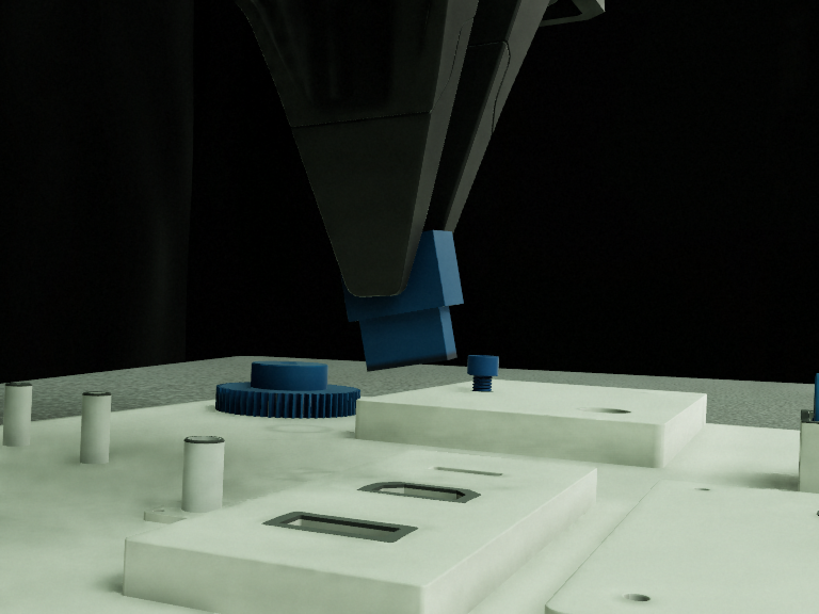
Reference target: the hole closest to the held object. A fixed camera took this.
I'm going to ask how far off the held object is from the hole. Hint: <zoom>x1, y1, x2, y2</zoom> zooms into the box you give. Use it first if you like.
<zoom>220, 274, 560, 614</zoom>
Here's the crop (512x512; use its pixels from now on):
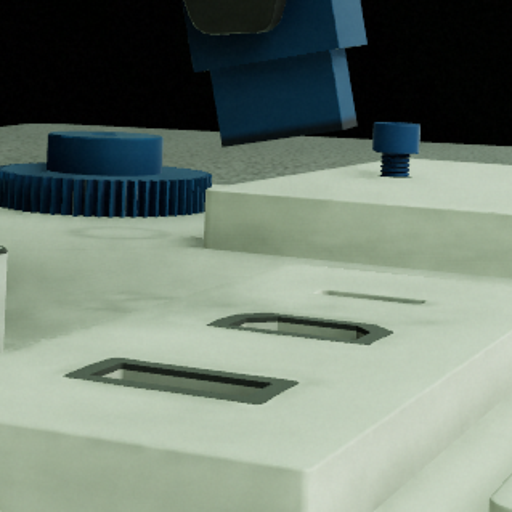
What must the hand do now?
Tilt the held object's back end 12° to the right, pivoting on its lower end. Move the held object 2.4 mm to the right. Then guide it straight in.
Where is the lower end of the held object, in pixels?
(293, 135)
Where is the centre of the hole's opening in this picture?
(304, 326)
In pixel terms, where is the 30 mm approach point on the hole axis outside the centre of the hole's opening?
(313, 103)
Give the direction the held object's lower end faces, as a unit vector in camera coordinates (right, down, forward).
[0.16, 0.99, -0.01]
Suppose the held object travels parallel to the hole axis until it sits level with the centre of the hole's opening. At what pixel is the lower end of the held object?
(286, 325)
